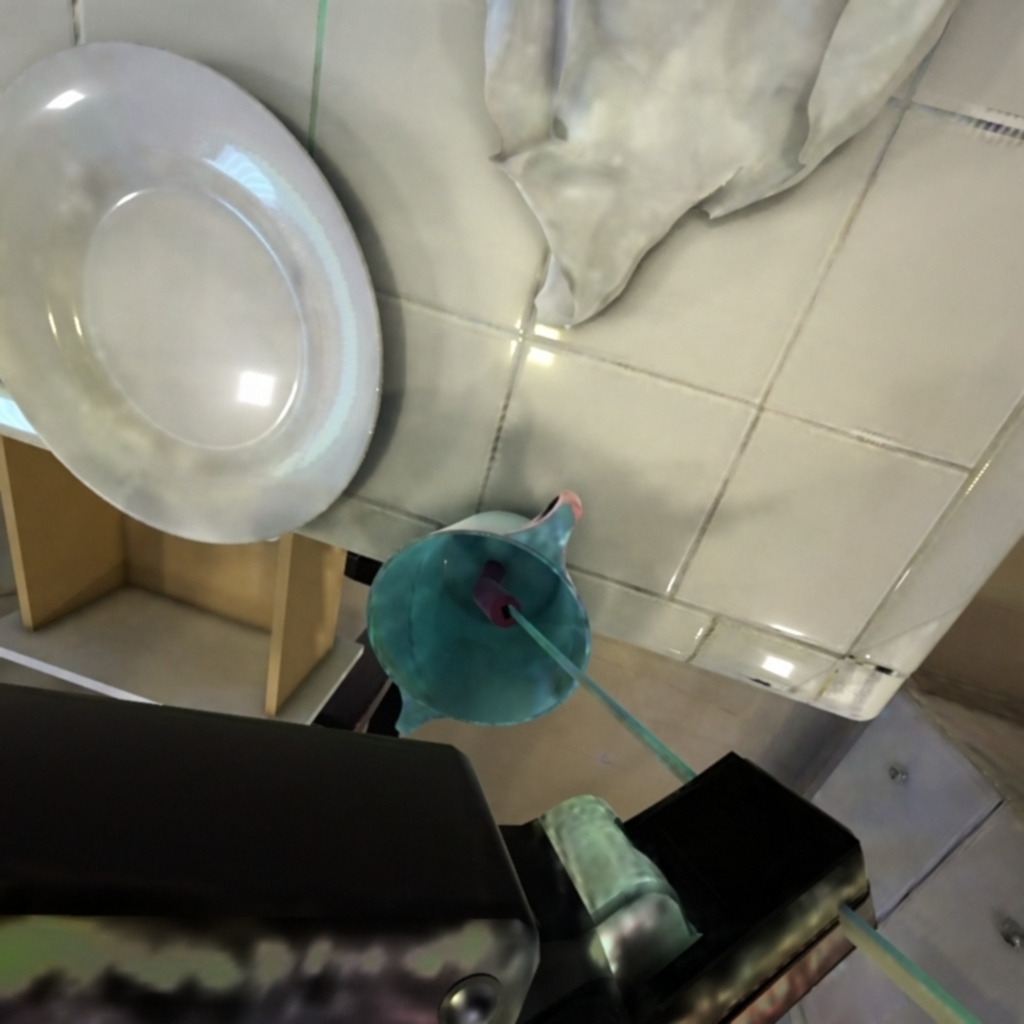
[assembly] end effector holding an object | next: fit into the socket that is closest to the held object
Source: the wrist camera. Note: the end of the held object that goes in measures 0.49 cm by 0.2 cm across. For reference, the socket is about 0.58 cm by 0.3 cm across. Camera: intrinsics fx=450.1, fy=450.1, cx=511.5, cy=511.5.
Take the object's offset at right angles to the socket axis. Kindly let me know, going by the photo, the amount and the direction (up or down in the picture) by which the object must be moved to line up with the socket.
Down, 1.7 mm

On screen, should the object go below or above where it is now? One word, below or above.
below

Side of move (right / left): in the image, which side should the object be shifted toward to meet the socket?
Left
